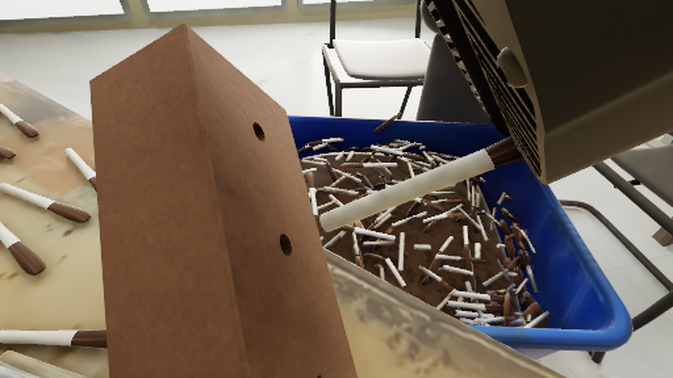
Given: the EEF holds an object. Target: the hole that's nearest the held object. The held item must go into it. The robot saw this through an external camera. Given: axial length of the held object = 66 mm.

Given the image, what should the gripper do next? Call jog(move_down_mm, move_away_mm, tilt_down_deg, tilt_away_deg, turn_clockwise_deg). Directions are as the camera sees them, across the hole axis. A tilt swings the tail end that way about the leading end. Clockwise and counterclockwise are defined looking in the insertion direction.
jog(1.8, 1.5, 2, 2, 0)
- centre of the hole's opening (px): [285, 244]
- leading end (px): [323, 223]
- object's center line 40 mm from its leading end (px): [488, 158]
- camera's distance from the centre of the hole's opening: 8.8 cm

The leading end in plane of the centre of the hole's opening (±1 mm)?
no
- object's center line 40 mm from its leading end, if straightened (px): [490, 163]
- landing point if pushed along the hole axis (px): [281, 239]
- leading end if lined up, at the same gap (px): [328, 229]
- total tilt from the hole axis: 2°
